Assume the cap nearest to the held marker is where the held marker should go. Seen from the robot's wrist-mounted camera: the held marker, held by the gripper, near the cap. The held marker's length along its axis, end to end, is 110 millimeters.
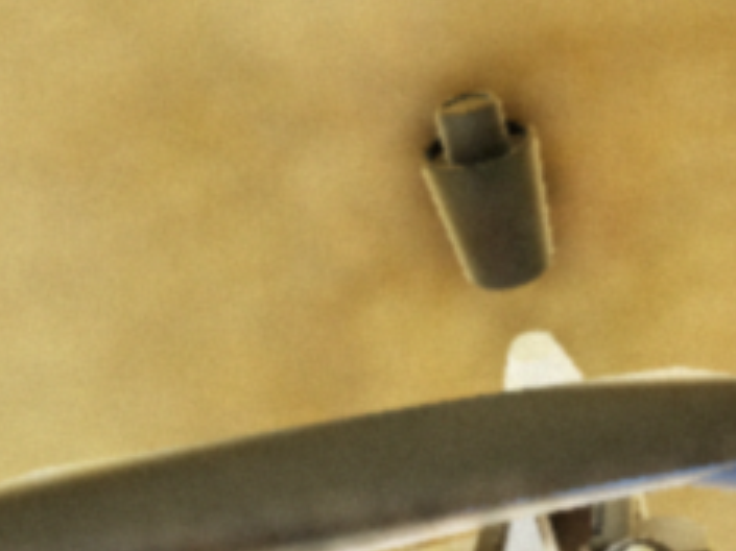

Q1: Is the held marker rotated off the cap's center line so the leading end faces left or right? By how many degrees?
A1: 0 deg
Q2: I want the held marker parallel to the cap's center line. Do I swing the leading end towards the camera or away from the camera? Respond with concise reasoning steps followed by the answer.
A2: Leading end at (532, 347)
50 mm back along its center line: (579, 527)
If it were straight, that would be at (585, 543)
The difference has a component of 16.1 px away from the camera
At about 3.92 px/mm, that's 16.1 / 3.92 = 4.1 mm
Its tail end leans asin(4.1 / 50) = 5° that way, so its leading end points towards the camera
So: away
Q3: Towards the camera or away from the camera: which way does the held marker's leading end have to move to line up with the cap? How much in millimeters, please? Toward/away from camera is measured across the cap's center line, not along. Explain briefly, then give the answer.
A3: Leading end at (532, 347), cap at (509, 264)
Gap along the axis ≈ 12.0 mm
Pushed straight in, it lands at (516, 289)
Its miss has a component of 26.1 px towards the camera
Scale that way ≈ 3.04 px/mm
Offset = 26.1 / 3.04 = 8.6 mm
So: away, 8.6 mm
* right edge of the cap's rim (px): (550, 253)
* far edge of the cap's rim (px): (504, 244)
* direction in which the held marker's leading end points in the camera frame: [-0.17, -0.82, -0.55]
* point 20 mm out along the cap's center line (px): (534, 354)
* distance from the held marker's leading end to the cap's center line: 8.6 mm
